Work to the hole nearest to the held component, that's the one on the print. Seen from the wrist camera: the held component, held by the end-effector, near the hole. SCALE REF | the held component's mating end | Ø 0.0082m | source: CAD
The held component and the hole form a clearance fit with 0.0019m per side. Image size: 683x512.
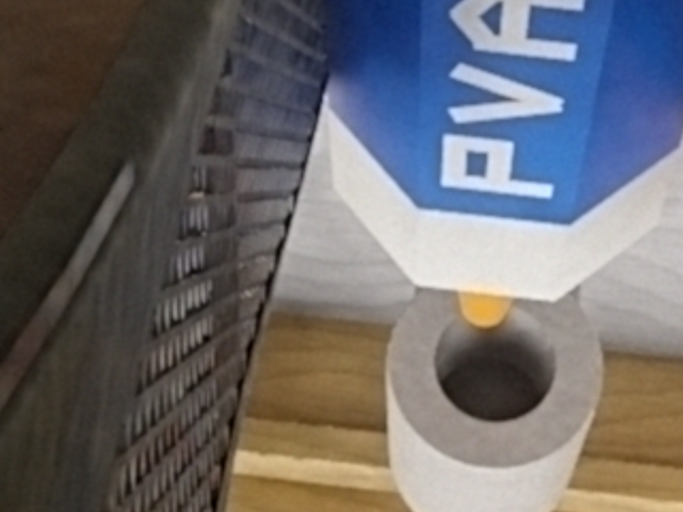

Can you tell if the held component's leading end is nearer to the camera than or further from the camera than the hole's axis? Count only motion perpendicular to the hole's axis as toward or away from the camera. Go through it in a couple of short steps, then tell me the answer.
Leading end at (484, 306), hole at (495, 362)
Gap along the axis ≈ 11.7 mm
Pushed straight in, it lands at (479, 349)
Its miss has a component of 10.1 px further from the camera
Scale that way ≈ 9.85 px/mm
Offset = 10.1 / 9.85 = 1.0 mm
So: further
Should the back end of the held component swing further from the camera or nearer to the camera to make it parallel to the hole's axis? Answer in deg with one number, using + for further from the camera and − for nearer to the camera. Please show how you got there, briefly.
If it were straight, the held component would be seen about 21° from end-on
It's seen about 26° from end-on
Its back end leans 26 - 21 = 5° further from the camera, so its leading end points nearer to the camera
So: -5
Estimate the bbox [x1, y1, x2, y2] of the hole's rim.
[433, 304, 556, 422]
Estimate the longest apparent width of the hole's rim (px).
123 px
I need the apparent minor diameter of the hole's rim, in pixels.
118 px
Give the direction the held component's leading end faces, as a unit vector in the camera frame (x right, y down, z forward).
[-0.05, 0.58, 0.81]
